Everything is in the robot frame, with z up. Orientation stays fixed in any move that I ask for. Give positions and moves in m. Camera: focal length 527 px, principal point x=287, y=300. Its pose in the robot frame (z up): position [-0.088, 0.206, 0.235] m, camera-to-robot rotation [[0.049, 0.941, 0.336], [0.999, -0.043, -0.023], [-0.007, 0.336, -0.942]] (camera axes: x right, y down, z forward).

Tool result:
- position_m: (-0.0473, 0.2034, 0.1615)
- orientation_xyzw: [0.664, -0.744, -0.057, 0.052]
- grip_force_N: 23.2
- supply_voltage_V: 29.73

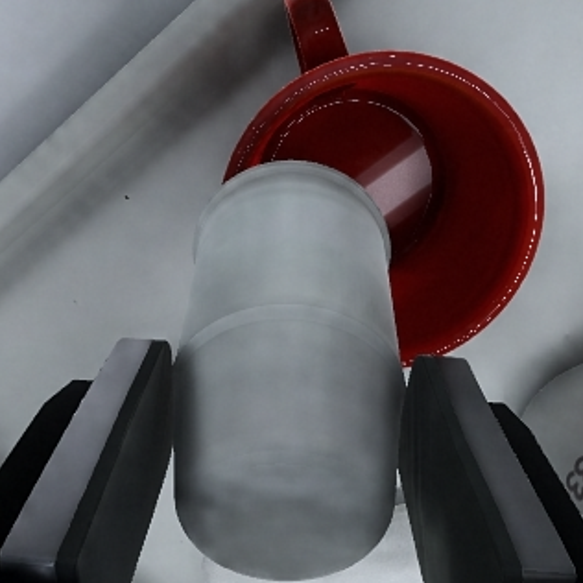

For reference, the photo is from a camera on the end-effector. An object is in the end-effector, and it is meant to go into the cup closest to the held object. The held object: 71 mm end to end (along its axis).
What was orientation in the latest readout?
[0.664, -0.744, -0.057, 0.052]

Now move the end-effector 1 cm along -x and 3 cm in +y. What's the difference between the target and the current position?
(-0.0100, 0.0300, 0.0000)
